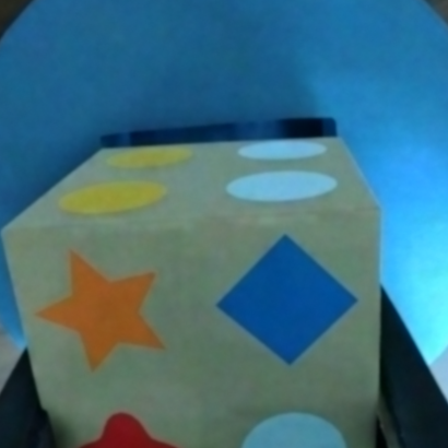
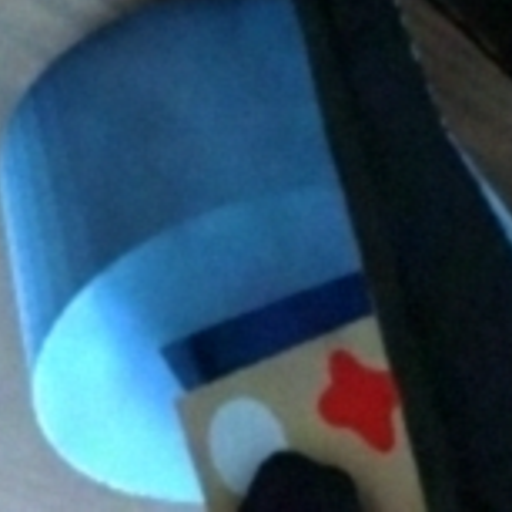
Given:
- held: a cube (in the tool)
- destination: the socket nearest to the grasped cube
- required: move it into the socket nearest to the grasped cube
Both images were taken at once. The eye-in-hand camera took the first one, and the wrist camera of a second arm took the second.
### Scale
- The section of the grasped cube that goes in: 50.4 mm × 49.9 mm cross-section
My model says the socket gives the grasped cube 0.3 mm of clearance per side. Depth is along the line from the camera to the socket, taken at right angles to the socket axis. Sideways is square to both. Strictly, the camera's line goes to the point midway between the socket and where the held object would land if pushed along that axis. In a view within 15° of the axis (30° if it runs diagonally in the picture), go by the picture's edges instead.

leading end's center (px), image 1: (225, 254)
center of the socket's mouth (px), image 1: (225, 237)
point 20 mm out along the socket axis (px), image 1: (221, 276)
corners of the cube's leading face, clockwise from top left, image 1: (100, 146), (341, 135), (336, 350), (129, 354)
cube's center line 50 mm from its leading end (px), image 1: (205, 386)
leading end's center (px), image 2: (303, 406)
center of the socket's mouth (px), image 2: (290, 364)
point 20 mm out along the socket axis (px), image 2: (336, 476)
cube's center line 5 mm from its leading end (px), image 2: (315, 434)
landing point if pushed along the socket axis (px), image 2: (287, 365)
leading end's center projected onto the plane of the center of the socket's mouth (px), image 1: (226, 240)
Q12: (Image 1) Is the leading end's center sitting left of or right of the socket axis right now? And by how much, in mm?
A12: 0 mm
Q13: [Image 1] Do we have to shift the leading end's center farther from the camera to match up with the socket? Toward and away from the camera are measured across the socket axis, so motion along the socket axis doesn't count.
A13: no
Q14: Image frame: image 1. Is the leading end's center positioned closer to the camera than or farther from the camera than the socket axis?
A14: farther
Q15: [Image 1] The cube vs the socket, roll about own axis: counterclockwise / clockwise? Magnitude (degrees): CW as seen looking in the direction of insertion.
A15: clockwise, 1°
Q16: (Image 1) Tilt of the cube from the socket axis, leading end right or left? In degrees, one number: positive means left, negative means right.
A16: -1
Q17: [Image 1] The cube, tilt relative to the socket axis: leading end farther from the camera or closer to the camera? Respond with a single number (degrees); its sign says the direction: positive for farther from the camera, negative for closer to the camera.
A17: 2
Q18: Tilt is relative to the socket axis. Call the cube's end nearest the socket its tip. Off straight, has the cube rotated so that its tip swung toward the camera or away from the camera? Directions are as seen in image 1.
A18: Away from the camera
